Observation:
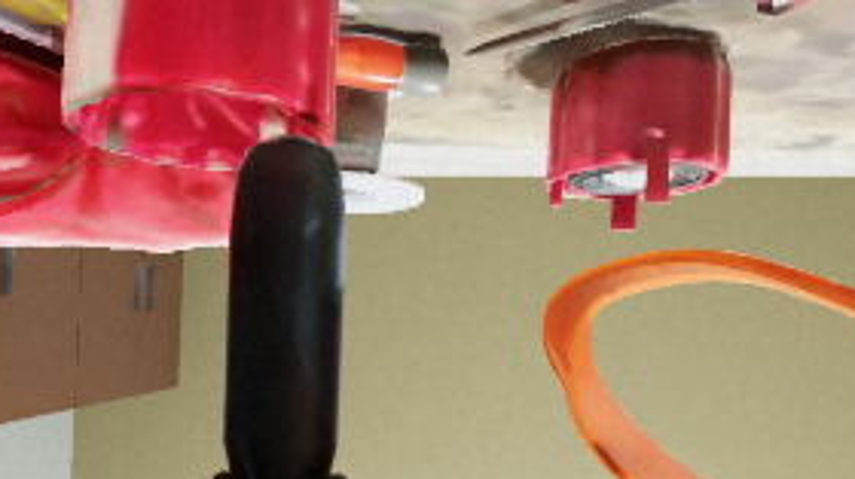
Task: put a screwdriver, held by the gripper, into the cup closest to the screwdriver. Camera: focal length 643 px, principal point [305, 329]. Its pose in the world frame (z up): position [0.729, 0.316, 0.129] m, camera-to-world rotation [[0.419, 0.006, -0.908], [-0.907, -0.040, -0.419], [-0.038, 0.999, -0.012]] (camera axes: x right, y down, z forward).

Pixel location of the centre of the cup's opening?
[201, 136]
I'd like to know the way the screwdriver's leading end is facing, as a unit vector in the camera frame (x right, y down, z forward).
[0.03, -1.00, 0.02]
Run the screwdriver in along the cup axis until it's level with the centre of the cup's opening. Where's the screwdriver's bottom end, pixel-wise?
[291, 126]
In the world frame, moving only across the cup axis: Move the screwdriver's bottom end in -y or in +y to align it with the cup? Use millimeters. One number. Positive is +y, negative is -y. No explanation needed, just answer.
12.6
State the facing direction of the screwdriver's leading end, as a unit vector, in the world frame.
[-0.01, 0.00, -1.00]
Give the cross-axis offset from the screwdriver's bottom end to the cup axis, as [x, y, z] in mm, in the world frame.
[-14.2, 12.6, 0.0]
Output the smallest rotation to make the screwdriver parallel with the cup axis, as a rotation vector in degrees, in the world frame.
[0, -1, 0]
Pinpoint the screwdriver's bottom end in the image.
[291, 142]
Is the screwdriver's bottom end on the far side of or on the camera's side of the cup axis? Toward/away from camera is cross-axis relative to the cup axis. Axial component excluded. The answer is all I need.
camera's side
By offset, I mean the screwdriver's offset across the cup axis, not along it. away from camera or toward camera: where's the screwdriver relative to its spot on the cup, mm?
toward camera, 9.4 mm
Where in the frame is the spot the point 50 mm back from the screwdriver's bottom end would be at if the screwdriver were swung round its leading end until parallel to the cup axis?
[280, 421]
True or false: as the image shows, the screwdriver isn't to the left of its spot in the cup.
True
